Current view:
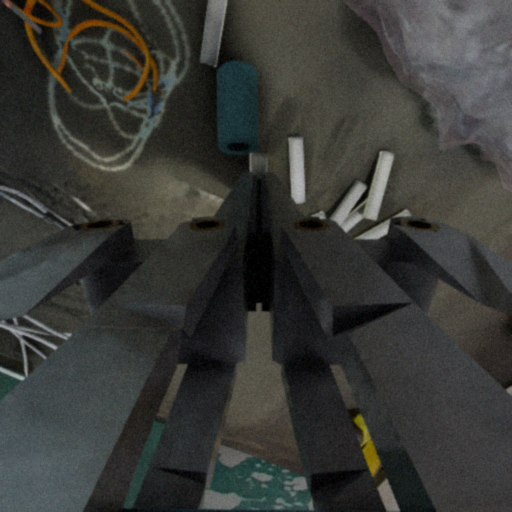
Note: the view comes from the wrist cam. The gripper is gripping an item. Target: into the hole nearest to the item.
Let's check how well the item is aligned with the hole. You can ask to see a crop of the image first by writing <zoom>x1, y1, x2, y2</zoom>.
<zoom>200, 80, 310, 190</zoom>
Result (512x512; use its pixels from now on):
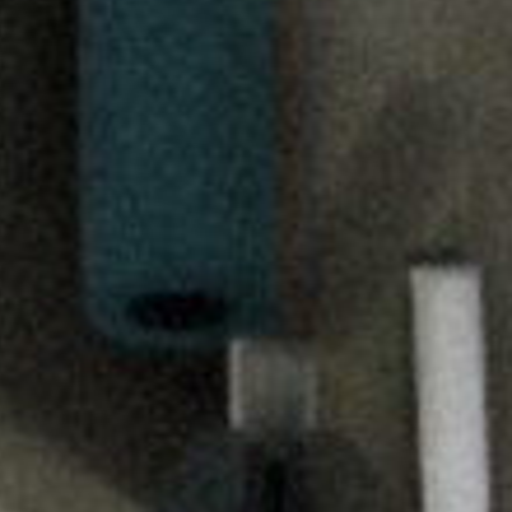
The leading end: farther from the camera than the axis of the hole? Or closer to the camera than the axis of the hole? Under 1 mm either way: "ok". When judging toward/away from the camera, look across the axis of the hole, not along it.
Closer
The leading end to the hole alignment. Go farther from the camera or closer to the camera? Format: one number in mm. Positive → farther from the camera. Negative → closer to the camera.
2.1
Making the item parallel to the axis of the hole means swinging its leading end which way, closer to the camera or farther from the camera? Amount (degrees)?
Farther, 20°
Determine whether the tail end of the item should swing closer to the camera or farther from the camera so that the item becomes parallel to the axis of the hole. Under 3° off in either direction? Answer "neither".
Closer
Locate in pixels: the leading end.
(272, 338)
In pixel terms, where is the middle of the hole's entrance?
(178, 312)
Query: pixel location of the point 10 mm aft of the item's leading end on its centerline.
(272, 447)
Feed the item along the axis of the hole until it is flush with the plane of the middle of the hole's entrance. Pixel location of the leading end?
(271, 302)
